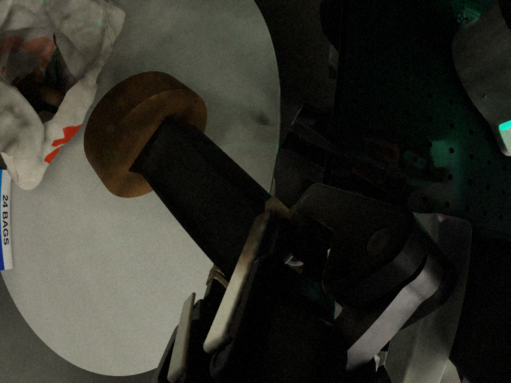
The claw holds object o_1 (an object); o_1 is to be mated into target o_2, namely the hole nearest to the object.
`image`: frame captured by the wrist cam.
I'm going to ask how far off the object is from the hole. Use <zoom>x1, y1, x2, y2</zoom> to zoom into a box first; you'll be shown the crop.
<zoom>90, 90, 290, 290</zoom>
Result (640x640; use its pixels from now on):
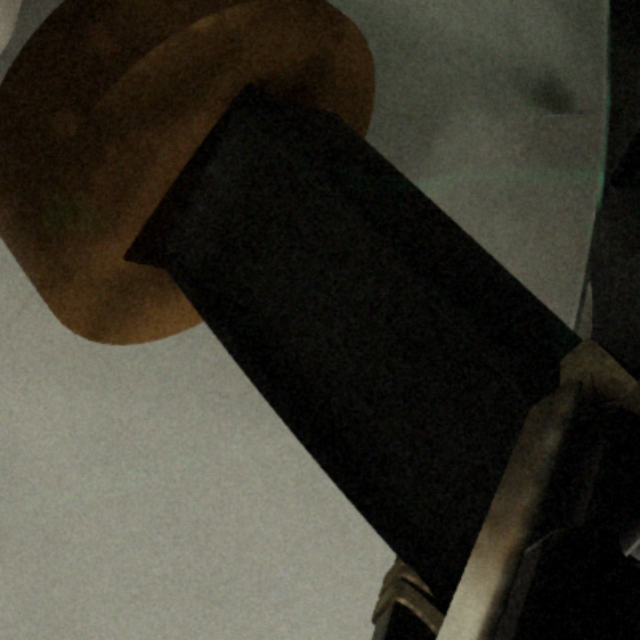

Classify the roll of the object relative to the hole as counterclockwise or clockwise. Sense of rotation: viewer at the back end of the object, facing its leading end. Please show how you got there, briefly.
Across its leading end, its midline runs from (203, 251) to (283, 101)
Matched to the hole, that would run from (187, 249) to (298, 107)
So it's rolled about 15° counterclockwise
Answer: counterclockwise

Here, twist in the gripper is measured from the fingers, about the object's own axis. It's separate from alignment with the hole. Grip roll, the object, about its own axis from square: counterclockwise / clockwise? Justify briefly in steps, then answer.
Across its leading end, its midline runs from (203, 251) to (283, 101)
Square in the fingers, that would run from (199, 251) to (288, 102)
So it's rolled about 4° counterclockwise
Answer: counterclockwise

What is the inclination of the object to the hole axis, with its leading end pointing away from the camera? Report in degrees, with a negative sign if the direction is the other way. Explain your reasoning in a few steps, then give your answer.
If it were straight, the object would be seen about 55° from end-on
It's seen about 50° from end-on
Its back end leans 55 - 50 = 5° closer to the camera, so its leading end points farther from the camera
Answer: +5

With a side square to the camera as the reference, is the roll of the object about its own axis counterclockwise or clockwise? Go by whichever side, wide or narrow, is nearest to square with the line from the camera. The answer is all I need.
counterclockwise
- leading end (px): (240, 178)
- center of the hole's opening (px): (222, 187)
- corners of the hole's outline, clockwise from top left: (248, 81), (318, 125), (204, 277), (120, 259)
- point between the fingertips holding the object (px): (530, 476)
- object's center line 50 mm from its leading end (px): (360, 310)
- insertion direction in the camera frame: [-0.74, -0.64, 0.21]
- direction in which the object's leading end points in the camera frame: [-0.69, -0.65, 0.31]
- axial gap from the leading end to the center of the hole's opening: 2.1 mm
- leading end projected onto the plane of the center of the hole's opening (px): (236, 174)
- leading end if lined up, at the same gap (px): (227, 192)
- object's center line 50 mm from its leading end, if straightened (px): (375, 308)
